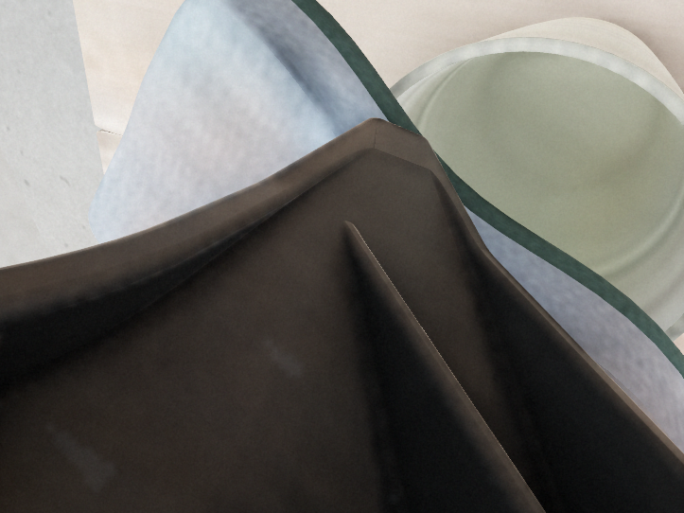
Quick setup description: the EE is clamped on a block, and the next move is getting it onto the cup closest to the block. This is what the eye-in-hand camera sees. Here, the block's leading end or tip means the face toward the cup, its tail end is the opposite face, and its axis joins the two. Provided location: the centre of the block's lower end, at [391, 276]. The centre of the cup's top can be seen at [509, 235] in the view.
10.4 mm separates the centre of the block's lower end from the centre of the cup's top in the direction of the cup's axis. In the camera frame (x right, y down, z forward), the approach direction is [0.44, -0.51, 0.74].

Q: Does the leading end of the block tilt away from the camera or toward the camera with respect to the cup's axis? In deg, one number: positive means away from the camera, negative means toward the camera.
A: 1.1
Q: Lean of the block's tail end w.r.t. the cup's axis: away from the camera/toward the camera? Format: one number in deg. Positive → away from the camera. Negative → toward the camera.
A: -1.1
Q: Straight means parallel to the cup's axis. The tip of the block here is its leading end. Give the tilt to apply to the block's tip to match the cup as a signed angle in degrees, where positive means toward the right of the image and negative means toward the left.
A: -3.8°
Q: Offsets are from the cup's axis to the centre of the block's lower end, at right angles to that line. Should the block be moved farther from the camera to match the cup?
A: No
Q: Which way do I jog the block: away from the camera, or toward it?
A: toward
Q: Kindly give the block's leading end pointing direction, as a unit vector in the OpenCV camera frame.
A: [0.49, -0.46, 0.74]
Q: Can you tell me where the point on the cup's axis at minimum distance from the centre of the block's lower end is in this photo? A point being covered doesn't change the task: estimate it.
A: [498, 260]
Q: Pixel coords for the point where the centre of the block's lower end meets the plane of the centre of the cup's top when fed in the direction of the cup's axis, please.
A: [407, 253]
